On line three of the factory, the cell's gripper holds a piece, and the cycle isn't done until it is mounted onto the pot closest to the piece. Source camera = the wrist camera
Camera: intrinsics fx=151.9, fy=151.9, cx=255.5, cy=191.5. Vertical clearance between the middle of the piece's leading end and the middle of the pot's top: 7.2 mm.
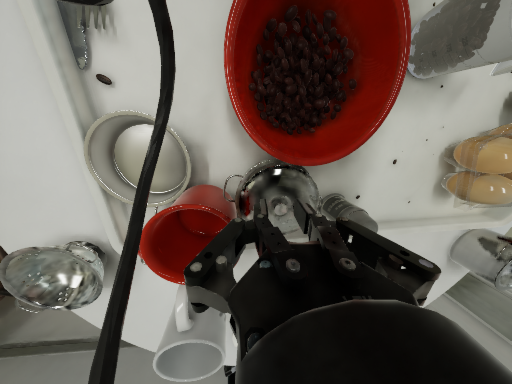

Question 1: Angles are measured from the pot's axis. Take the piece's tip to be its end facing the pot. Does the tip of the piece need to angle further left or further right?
Further left
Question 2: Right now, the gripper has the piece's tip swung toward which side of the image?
Right
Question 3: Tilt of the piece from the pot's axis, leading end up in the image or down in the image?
up
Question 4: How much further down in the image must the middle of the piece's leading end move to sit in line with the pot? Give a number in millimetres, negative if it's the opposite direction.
-2.1
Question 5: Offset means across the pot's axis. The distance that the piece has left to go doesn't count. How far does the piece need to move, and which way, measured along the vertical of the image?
2.1 mm toward the top
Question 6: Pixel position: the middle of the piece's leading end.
(279, 204)
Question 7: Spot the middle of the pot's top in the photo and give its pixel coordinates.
(276, 200)
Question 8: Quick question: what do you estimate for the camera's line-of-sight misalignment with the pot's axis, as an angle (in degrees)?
27°
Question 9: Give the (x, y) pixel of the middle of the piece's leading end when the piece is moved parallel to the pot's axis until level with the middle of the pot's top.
(277, 201)
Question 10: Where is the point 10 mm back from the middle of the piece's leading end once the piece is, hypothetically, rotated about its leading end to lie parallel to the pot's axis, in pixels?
(281, 207)
